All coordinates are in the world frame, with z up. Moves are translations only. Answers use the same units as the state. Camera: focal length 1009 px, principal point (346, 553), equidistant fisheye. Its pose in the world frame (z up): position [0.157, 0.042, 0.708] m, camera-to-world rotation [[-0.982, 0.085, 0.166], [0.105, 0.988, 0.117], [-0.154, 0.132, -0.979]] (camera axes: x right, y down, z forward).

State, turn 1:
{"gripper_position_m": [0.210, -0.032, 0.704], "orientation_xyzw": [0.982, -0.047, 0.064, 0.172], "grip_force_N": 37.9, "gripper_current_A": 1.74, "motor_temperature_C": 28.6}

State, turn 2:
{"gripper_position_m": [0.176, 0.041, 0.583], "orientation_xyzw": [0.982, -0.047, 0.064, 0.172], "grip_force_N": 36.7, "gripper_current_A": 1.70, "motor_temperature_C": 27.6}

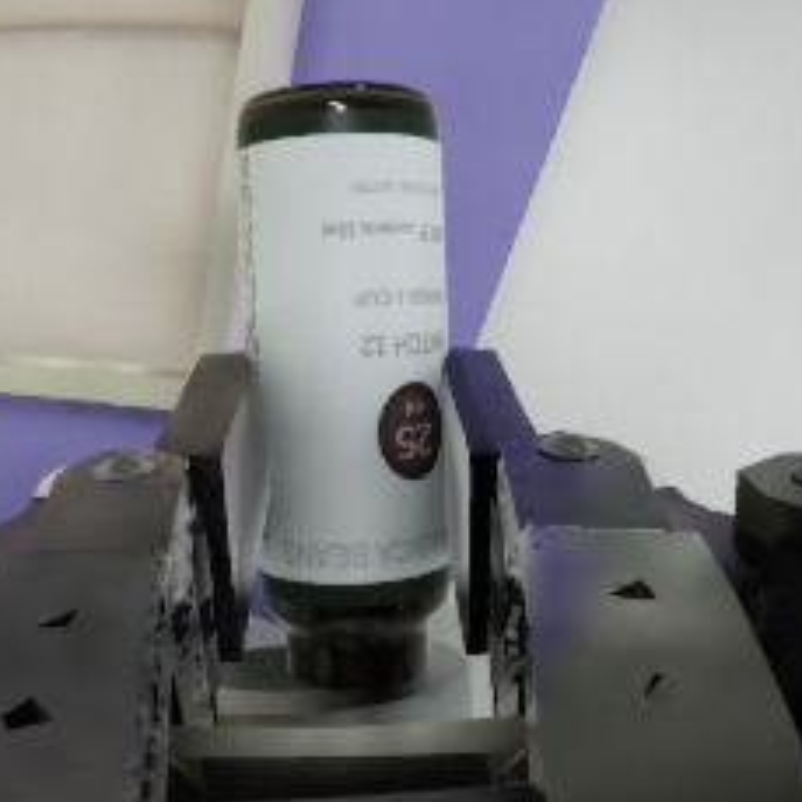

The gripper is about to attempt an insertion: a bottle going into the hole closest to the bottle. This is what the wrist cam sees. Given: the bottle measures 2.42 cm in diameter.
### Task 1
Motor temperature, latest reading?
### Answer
27.6 C
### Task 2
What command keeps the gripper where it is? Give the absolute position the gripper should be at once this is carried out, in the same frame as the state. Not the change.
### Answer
[0.176, 0.041, 0.583]
